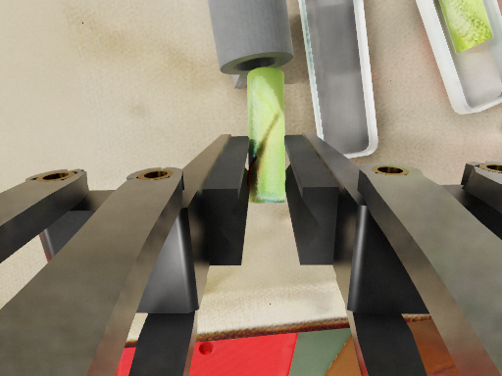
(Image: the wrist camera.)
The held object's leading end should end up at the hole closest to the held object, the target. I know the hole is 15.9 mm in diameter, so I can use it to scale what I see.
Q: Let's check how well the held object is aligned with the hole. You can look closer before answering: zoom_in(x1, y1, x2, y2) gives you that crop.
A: zoom_in(170, 30, 340, 200)
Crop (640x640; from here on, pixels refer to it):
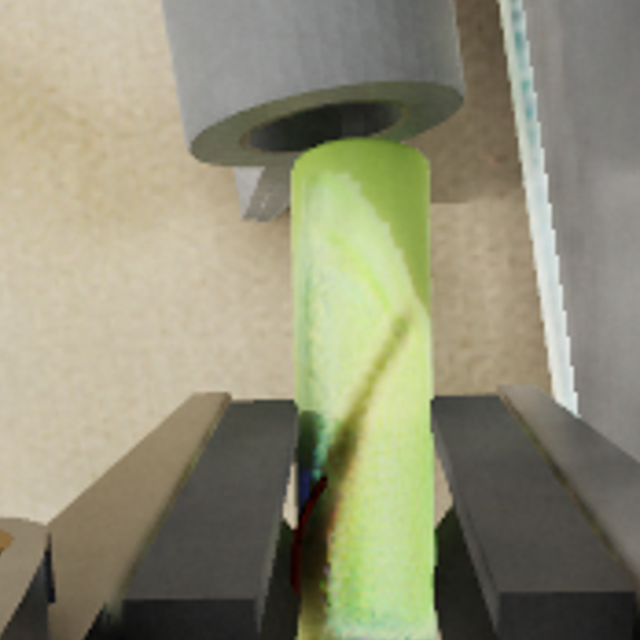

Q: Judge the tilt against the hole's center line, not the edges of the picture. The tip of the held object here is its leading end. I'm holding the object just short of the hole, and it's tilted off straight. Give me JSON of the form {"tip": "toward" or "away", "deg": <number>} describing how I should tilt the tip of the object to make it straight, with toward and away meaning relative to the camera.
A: {"tip": "toward", "deg": 11}

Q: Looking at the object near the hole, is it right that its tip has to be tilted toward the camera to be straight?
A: Yes

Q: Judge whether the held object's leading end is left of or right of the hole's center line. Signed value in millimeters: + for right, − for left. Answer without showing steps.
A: +3.1

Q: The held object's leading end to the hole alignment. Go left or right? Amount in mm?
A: left, 3.1 mm

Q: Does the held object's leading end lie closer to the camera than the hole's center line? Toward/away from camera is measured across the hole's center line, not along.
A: no

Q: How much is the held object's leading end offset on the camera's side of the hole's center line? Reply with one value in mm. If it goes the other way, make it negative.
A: -4.8

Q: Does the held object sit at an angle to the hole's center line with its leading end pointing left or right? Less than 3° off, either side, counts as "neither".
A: right

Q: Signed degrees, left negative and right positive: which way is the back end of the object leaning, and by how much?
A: -8°

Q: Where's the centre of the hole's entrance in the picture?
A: [325, 128]

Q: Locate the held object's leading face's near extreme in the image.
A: [358, 134]

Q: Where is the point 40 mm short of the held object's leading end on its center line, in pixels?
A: [365, 538]

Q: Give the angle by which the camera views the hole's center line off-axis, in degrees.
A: 76°

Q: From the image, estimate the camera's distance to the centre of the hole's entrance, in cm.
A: 12.3 cm

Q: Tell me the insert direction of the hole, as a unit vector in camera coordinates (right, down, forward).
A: [-0.16, -0.97, -0.15]

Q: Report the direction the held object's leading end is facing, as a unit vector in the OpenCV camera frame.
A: [-0.01, -1.00, 0.02]

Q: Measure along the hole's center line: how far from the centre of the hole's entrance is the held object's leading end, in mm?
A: 3.0 mm

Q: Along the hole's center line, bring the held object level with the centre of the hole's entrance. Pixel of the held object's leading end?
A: [355, 134]
